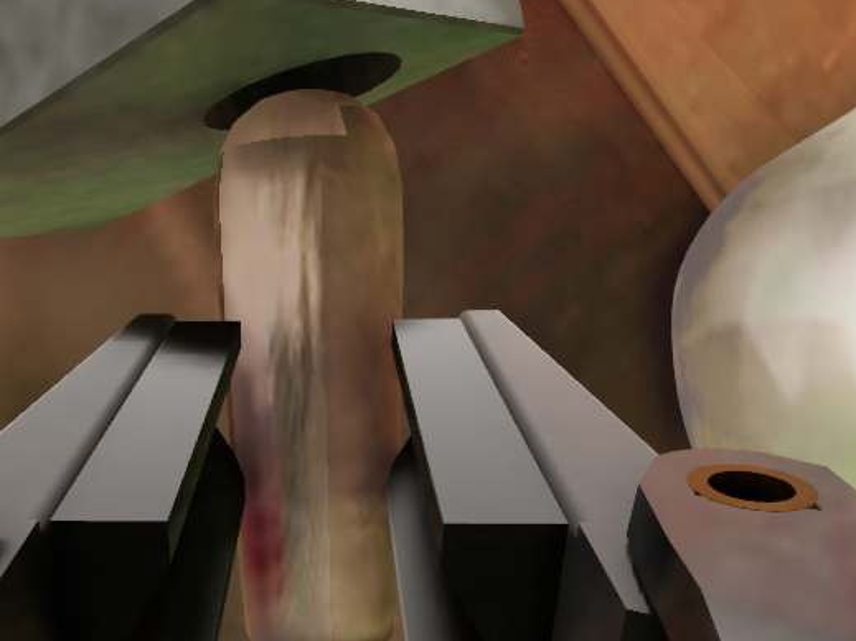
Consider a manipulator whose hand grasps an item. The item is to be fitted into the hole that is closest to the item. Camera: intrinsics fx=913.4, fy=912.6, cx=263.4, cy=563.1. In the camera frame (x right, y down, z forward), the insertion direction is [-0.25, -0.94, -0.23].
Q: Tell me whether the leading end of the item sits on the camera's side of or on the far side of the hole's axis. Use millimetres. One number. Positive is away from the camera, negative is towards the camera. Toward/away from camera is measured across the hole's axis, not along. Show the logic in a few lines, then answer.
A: Leading end at [304, 96], hole at [301, 94]
Gap along the axis ≈ 1.0 mm
Pushed straight in, it lands at [302, 86]
Its miss has a component of 6.8 px towards the camera
Scale that way ≈ 2.09 px/mm
Offset = 6.8 / 2.09 = 3.3 mm
Answer: -3.3
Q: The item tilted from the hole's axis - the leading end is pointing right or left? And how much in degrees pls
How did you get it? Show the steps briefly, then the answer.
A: Leading end at [304, 96]
50 mm back along its center line: [317, 519]
If it were straight, that would be at [398, 508]
The difference has a component of 81.3 px left
At about 7.81 px/mm, that's 81.3 / 7.81 = 10.4 mm
Its rear end leans asin(10.4 / 50) = 12° that way, so its leading end points right
Answer: right, 12°
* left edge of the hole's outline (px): [203, 124]
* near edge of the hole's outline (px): [294, 67]
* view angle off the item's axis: 78°
